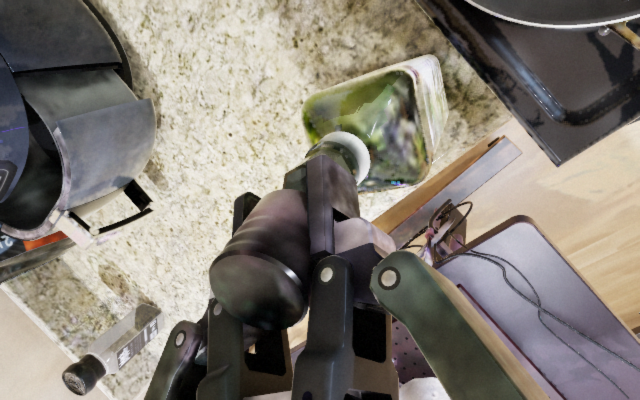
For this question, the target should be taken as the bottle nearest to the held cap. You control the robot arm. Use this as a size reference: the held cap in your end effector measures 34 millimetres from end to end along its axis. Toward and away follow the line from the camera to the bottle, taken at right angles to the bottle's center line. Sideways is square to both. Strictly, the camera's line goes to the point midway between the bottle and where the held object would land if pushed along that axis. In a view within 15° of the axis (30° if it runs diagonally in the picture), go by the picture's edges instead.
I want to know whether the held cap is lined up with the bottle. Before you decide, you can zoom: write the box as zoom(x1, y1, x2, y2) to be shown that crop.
zoom(200, 120, 400, 320)
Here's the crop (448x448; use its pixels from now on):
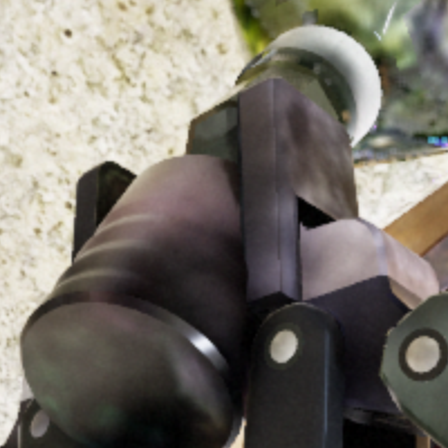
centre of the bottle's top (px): (240, 161)
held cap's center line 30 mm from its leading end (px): (139, 368)
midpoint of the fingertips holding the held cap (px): (211, 152)
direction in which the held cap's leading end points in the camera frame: [0.27, -0.51, 0.82]
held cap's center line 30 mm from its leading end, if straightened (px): (118, 338)
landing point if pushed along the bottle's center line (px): (282, 163)
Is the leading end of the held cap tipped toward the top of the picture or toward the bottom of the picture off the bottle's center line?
up
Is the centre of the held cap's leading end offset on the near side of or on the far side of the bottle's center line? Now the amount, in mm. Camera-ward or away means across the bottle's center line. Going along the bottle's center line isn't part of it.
near side, 6 mm
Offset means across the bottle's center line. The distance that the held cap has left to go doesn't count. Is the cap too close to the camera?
Yes.
